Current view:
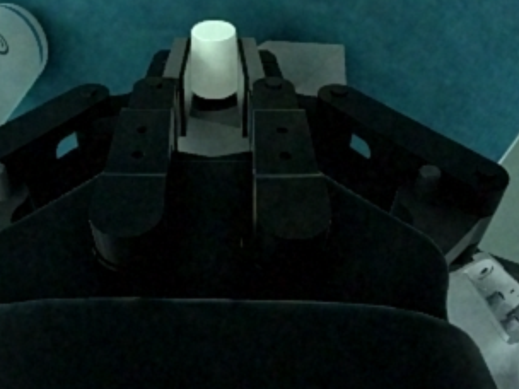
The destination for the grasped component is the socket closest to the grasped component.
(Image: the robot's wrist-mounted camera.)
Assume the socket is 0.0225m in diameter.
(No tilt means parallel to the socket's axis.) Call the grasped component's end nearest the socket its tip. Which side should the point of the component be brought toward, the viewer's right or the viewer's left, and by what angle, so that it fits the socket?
The viewer's right, 6°

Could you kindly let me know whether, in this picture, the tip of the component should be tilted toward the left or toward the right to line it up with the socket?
The tip should be tilted toward the right.

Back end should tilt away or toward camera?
away

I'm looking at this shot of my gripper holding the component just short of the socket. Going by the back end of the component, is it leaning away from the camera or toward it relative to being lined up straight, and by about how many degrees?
Toward the camera, 14°
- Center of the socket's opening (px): x=217, y=98
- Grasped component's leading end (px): x=214, y=84
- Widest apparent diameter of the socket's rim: 57 px
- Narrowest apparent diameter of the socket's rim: 23 px
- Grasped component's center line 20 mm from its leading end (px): x=213, y=40
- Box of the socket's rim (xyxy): [189, 87, 245, 111]
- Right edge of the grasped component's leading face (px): x=238, y=83
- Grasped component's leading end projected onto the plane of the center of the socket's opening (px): x=216, y=98
